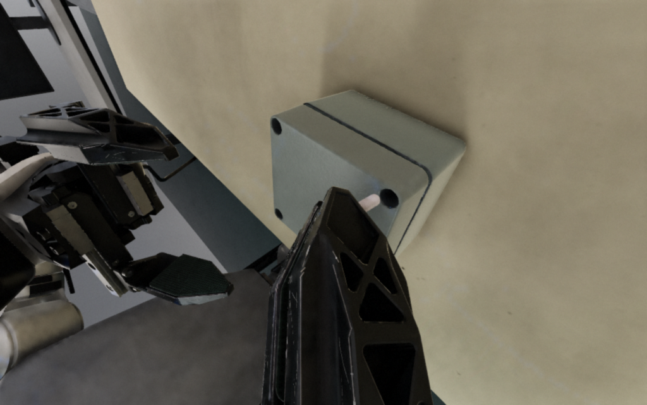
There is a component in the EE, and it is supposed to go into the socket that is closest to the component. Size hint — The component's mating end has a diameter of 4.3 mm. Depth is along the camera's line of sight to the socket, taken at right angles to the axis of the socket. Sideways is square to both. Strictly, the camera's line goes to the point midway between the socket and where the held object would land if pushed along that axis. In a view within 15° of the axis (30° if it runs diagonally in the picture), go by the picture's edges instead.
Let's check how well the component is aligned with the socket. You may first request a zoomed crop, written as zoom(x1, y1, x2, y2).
zoom(340, 140, 440, 240)
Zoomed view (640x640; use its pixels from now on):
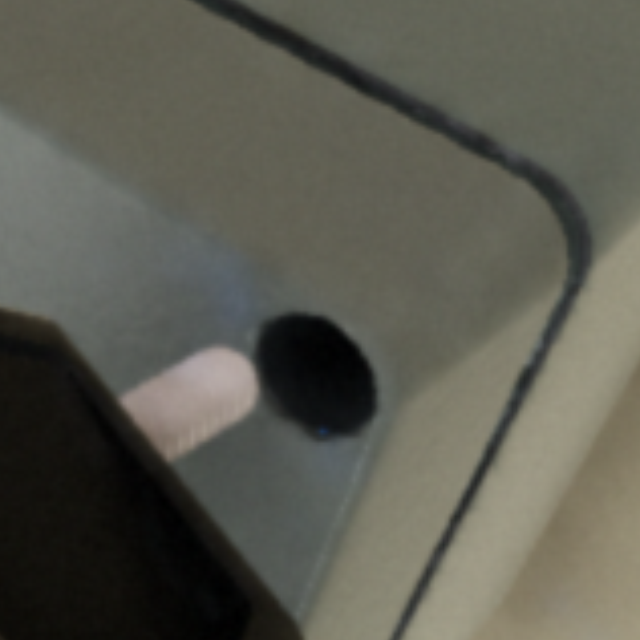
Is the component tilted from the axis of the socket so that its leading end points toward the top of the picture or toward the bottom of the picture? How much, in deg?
5° down
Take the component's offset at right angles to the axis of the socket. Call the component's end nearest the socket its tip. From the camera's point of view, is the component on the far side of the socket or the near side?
The near side
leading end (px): [233, 377]
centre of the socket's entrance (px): [311, 377]
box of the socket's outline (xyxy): [252, 315, 373, 439]
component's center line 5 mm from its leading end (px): [173, 413]
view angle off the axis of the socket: 44°
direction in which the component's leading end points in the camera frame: [0.74, -0.38, 0.55]
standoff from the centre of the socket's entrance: 9.2 mm
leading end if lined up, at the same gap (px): [220, 450]
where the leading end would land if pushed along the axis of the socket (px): [327, 306]
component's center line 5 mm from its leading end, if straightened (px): [178, 419]
